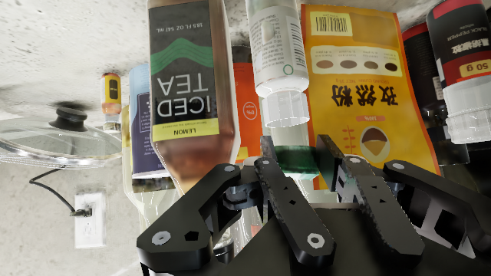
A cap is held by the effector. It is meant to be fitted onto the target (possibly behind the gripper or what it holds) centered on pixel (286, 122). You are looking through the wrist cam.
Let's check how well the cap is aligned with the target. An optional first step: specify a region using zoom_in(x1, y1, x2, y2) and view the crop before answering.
zoom_in(230, 110, 330, 210)
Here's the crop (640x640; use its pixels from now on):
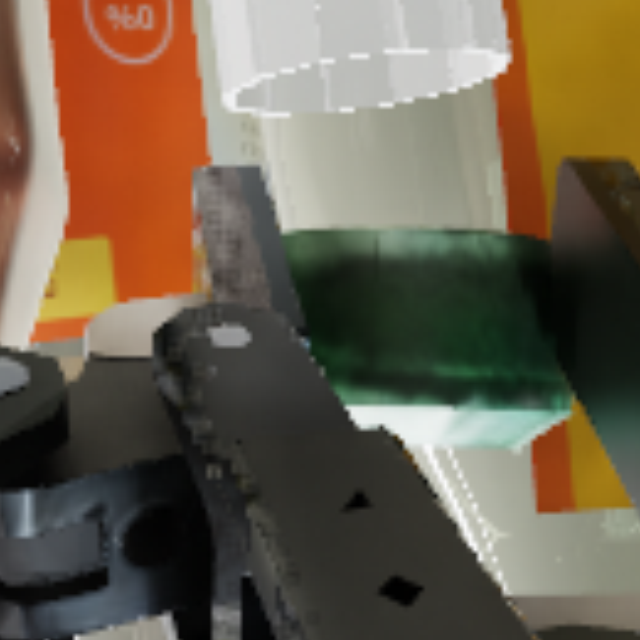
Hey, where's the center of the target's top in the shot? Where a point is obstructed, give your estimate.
(362, 83)
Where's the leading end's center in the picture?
(387, 246)
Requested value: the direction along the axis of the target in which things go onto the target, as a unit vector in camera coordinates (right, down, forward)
[-0.11, -0.98, 0.15]
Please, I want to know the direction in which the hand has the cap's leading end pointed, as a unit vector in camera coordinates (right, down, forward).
[0.01, -0.99, 0.15]
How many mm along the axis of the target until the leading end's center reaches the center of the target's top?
19 mm
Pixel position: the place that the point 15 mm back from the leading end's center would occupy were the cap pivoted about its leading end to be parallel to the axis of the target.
(404, 374)
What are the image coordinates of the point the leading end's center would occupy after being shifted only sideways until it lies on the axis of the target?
(384, 245)
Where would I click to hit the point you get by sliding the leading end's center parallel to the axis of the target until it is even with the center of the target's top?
(365, 86)
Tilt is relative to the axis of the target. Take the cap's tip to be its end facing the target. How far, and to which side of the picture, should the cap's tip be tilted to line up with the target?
7° to the left
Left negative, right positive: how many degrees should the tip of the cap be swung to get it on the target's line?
-7°
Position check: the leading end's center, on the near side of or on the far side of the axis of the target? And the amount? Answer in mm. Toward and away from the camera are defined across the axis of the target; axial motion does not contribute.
Hard to tell from this view: probably between 3 mm to the near side and 10 mm to the far side. A closer look or another angle would help.
